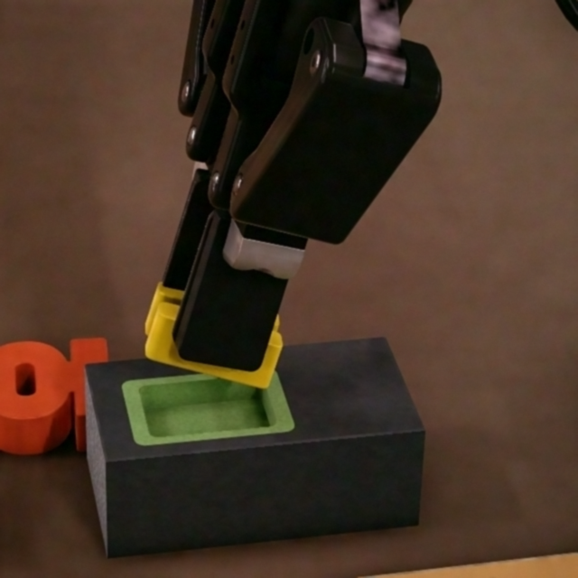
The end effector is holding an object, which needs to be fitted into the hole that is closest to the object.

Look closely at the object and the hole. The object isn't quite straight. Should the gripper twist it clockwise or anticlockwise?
anticlockwise
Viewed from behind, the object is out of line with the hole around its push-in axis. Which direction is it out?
Clockwise
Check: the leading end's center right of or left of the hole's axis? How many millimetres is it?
0.5 mm left
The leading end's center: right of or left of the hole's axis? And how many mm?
0.5 mm left
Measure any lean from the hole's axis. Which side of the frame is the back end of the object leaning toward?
Right
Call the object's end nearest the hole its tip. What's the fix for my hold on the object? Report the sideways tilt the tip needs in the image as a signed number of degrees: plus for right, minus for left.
16.5°
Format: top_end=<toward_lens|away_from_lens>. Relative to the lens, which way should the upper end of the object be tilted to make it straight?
top_end=toward_lens
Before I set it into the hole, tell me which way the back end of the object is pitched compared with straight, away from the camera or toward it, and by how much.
Away from the camera by 10.0°
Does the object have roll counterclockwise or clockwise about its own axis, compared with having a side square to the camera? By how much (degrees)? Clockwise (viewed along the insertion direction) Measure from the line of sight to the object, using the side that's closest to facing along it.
9.2 deg counterclockwise
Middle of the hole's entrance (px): (207, 405)
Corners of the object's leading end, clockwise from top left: (144, 322), (263, 353), (268, 391), (144, 359)
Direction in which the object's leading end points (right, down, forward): [-0.30, 0.88, 0.36]
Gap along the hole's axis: 15.2 mm
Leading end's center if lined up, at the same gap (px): (207, 356)
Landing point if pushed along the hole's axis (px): (205, 405)
